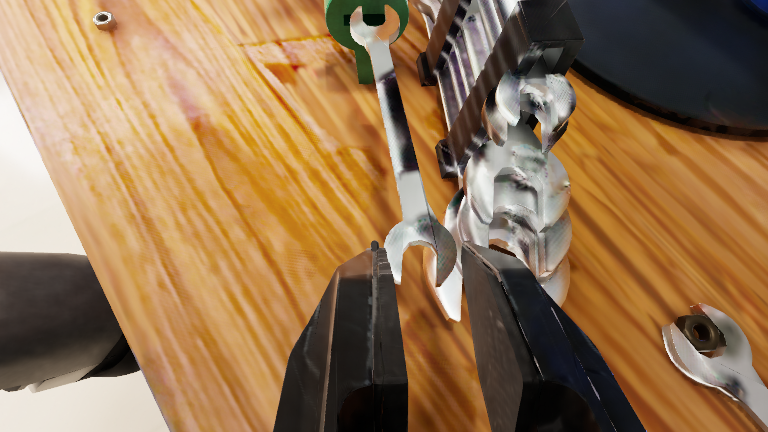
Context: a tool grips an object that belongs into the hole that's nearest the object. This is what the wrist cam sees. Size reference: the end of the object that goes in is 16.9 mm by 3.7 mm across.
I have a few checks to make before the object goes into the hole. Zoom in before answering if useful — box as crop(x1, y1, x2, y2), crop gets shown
crop(280, 0, 450, 170)
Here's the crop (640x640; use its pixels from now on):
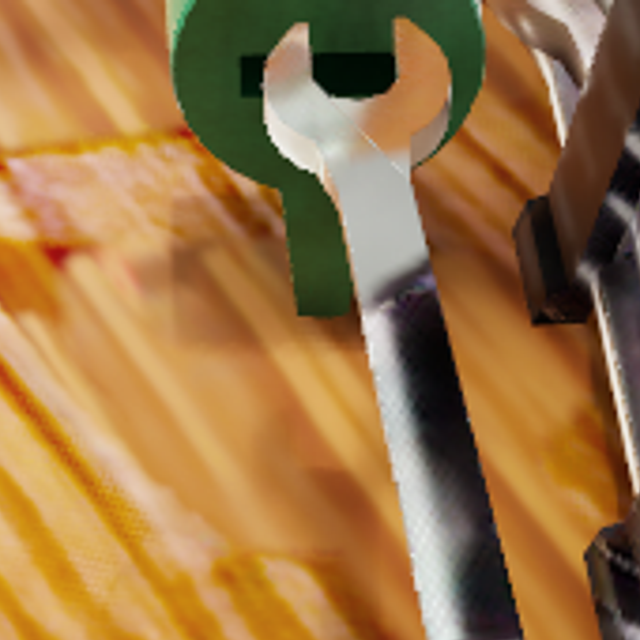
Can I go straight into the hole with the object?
Not yet. Swing the object's rear end 3° to the left, pivoting on its leading end. Roll it 3° clockwise, as seen from its rear end. Shift the object 2.0 mm to the left and 10.9 mm away from the viewer. Then push it straight in.
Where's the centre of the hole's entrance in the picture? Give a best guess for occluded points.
(330, 74)
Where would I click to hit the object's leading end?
(346, 35)
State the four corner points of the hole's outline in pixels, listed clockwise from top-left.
(239, 54), (421, 51), (417, 93), (240, 97)
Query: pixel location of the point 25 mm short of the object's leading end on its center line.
(388, 238)
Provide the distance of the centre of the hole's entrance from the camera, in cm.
17.6 cm
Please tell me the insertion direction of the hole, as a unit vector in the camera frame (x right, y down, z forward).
[-0.10, -0.91, 0.41]
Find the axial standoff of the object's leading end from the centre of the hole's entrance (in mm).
8.1
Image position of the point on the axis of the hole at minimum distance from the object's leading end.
(337, 132)
